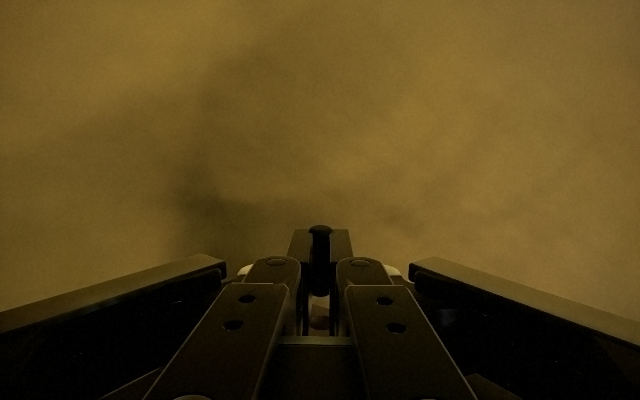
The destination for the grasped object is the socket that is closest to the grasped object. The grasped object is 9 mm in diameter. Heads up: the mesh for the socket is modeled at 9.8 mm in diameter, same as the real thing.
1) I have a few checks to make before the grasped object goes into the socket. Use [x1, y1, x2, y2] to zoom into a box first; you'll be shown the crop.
[210, 190, 390, 370]
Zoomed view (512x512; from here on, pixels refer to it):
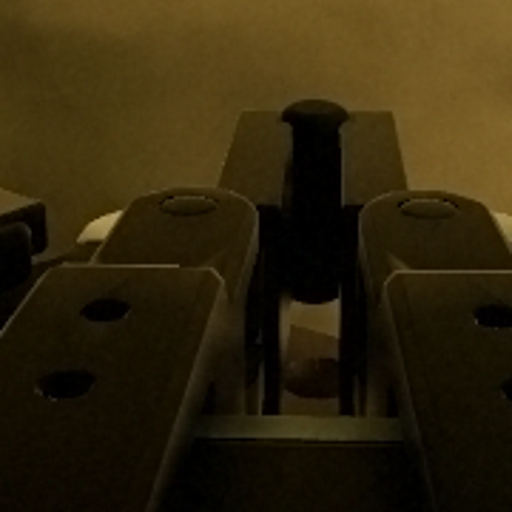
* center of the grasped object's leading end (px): (313, 292)
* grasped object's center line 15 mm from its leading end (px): (314, 181)
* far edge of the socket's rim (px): (318, 356)
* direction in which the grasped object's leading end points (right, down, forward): [-0.01, 0.97, 0.25]
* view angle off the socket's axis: 59 degrees
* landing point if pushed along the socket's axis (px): (313, 363)

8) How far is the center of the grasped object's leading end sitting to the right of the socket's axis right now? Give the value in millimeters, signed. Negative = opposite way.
-0.6

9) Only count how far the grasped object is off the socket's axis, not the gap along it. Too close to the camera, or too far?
Too far.

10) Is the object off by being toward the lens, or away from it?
Away from the lens, 3.4 mm.

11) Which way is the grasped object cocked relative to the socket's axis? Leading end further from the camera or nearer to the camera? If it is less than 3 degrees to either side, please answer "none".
none
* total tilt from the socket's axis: 1 degree
